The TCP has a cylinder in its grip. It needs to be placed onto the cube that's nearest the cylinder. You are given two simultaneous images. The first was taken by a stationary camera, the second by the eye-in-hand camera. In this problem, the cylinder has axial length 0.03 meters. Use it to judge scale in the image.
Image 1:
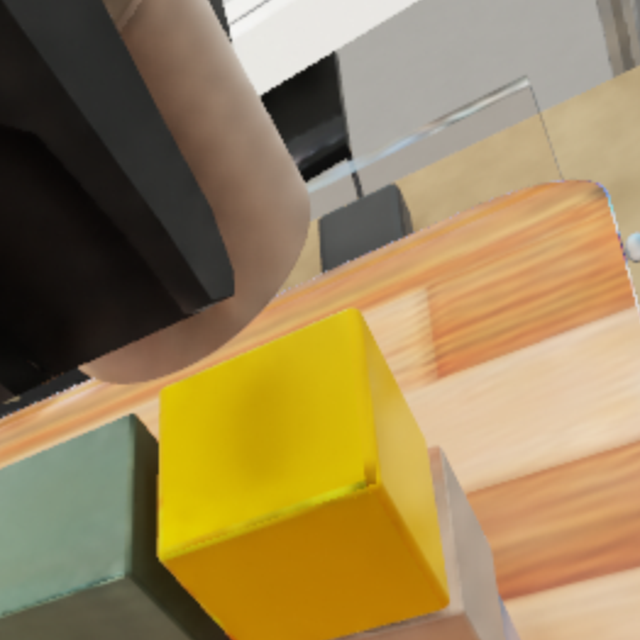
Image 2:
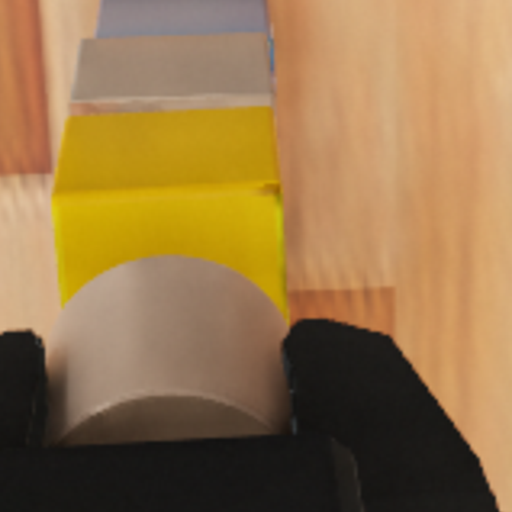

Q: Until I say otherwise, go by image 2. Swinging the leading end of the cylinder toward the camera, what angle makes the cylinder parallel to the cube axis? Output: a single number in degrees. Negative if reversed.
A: -1
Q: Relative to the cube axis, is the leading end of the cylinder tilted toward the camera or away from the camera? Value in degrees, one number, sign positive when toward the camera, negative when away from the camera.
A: +1
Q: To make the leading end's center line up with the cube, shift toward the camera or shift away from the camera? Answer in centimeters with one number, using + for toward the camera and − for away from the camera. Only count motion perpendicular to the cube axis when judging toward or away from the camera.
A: -0.32
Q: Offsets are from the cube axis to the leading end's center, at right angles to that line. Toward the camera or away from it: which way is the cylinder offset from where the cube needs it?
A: Toward
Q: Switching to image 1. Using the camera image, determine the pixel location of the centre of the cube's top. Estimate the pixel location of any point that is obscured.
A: (254, 429)
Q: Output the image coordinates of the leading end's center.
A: (183, 274)
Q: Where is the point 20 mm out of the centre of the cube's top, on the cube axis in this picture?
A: (178, 320)
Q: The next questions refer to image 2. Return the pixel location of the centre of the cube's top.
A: (173, 291)
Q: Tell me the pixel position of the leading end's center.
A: (170, 364)
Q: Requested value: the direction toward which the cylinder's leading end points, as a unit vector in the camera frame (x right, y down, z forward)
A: [-0.07, -0.38, 0.92]
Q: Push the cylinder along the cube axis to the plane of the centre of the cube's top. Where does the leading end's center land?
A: (171, 268)
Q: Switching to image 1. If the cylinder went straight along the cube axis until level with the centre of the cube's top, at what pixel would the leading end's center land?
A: (278, 419)
